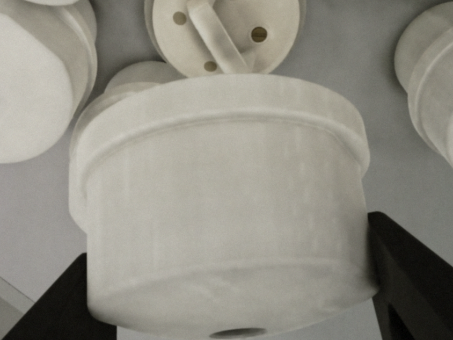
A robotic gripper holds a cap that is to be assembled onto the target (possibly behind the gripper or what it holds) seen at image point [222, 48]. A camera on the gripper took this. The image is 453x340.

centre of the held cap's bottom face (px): [221, 152]
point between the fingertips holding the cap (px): [233, 258]
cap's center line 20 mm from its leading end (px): [231, 262]
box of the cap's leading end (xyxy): [76, 71, 363, 205]
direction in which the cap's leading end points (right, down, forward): [-0.08, -0.88, 0.47]
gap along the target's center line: 52.1 mm
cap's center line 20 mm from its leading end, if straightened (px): [226, 221]
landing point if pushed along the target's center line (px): [214, 50]
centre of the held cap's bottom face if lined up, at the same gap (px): [232, 150]

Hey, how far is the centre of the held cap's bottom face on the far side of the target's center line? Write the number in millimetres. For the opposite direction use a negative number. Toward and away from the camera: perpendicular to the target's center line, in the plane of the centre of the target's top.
0.2

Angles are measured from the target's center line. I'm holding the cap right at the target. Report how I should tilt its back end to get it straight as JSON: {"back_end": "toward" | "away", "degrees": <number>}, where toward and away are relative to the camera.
{"back_end": "toward", "degrees": 33}
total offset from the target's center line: 2.1 mm
